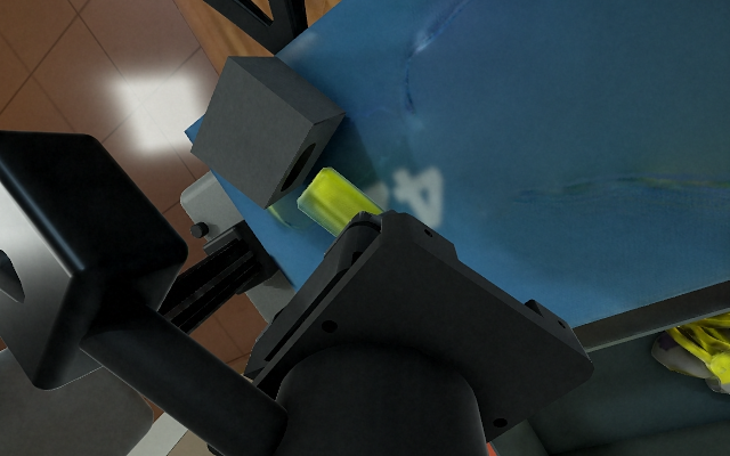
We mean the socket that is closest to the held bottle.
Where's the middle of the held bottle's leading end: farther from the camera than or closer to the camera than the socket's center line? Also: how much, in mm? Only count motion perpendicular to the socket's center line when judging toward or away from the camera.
Can't tell exactly from this view: somewhere between 11.0 mm closer and 0.0 mm. A closer look or another angle would help.
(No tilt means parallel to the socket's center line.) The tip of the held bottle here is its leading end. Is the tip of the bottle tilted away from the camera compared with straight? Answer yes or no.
no
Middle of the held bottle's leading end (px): [309, 184]
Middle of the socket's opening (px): [298, 167]
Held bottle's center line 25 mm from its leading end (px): [349, 215]
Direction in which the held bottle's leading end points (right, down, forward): [-0.77, -0.60, -0.21]
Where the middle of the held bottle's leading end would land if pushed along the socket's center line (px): [294, 171]
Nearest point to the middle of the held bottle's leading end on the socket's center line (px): [313, 180]
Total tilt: 11 degrees
